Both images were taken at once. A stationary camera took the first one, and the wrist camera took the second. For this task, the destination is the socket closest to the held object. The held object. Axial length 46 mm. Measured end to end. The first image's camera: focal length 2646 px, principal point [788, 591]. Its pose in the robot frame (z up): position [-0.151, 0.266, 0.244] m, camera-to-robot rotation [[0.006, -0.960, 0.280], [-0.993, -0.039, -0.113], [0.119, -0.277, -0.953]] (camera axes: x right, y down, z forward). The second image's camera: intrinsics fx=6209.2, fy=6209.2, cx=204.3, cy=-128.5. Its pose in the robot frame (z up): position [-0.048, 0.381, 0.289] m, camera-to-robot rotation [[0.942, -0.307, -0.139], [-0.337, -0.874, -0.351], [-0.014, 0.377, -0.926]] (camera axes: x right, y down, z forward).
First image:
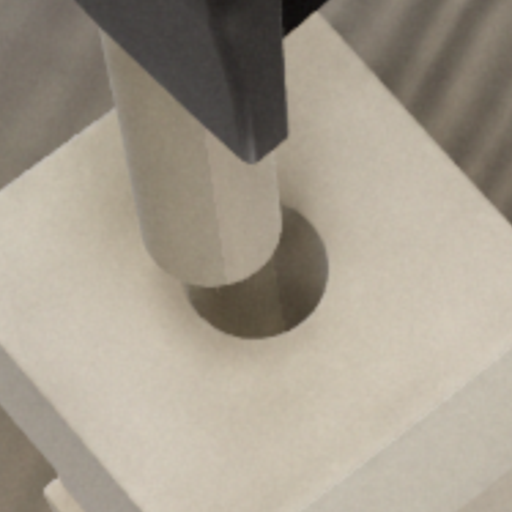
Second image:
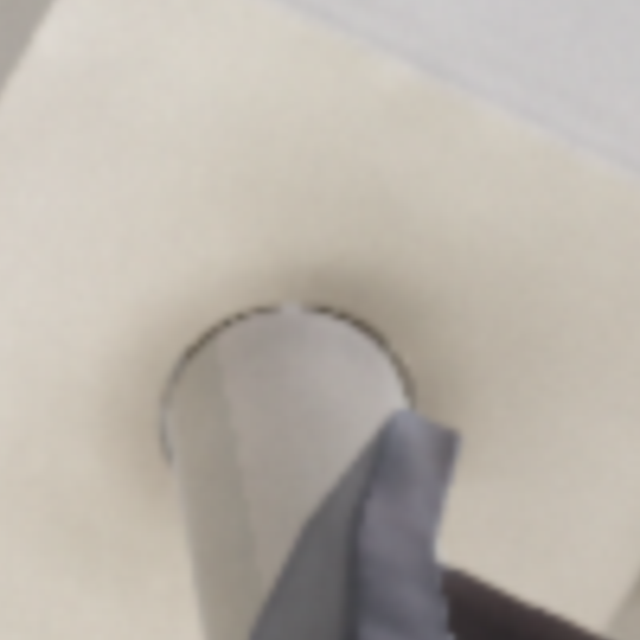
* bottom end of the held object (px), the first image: [211, 228]
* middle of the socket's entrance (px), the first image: [255, 268]
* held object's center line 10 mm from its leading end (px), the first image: [199, 145]
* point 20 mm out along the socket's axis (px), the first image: [230, 129]
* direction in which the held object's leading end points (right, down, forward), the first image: [-0.13, 0.37, 0.92]
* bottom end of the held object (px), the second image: [285, 412]
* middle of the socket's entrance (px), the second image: [290, 420]
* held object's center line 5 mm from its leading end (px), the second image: [298, 473]
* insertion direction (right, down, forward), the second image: [0.01, -0.38, 0.93]
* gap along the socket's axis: 4.3 mm
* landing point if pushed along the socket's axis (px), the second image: [285, 358]
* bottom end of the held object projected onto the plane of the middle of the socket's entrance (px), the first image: [217, 256]

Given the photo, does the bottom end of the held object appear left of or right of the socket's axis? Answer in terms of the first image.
left

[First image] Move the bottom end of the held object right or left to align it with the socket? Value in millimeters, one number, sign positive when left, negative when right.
-2.2

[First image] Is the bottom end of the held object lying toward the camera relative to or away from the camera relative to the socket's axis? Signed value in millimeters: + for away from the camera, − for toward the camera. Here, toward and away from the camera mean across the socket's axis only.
1.2

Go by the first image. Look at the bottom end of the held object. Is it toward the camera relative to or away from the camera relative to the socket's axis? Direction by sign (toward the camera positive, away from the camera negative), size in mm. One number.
-1.2

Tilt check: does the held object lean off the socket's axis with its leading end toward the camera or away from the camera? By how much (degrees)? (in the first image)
toward, 5°

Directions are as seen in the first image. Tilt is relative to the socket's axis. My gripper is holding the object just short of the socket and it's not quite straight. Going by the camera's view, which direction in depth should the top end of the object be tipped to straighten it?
Toward the camera

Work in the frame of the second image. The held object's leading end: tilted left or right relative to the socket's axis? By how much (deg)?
left, 5°

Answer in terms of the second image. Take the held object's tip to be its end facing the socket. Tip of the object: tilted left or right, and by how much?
Left by 5°
